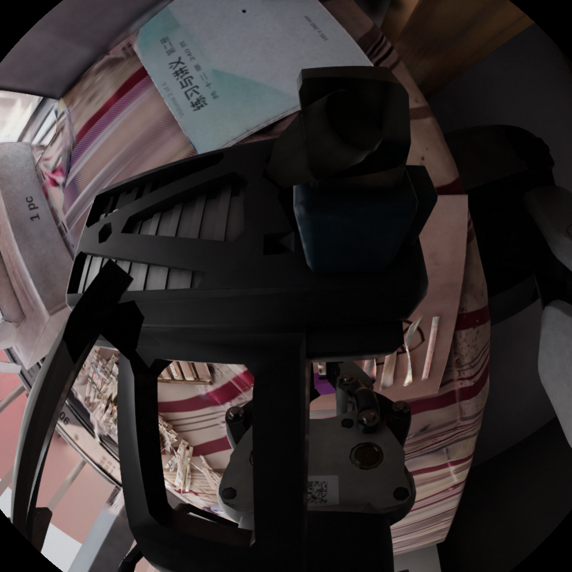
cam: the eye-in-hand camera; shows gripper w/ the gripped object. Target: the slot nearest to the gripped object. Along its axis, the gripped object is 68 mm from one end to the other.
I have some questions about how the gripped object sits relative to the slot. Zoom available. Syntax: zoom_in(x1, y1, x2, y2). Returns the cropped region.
zoom_in(260, 320, 360, 420)
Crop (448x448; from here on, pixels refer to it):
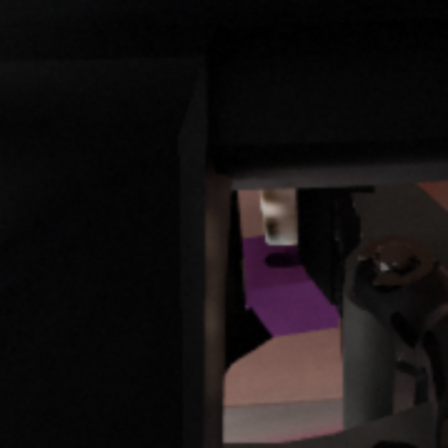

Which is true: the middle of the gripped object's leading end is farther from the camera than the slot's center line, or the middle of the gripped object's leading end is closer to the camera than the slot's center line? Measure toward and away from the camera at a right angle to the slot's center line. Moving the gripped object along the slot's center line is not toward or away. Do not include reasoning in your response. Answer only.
Farther

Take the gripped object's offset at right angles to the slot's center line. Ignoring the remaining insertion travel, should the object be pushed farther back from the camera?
No.

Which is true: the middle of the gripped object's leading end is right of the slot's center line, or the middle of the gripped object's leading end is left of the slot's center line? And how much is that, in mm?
0 mm

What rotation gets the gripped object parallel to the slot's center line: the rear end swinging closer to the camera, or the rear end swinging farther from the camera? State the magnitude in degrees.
0°

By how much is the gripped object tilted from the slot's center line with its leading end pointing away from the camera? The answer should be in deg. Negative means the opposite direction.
0

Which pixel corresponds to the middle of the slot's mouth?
(290, 258)

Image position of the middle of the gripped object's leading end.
(288, 240)

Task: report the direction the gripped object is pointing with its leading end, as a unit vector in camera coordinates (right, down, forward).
[0.15, 0.75, 0.64]

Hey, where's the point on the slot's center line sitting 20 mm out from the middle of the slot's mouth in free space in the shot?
(288, 205)

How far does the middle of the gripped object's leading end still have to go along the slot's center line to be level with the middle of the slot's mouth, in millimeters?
2 mm

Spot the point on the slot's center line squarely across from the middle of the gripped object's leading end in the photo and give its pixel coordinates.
(290, 252)

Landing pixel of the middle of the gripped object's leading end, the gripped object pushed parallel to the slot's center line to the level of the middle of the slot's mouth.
(289, 246)
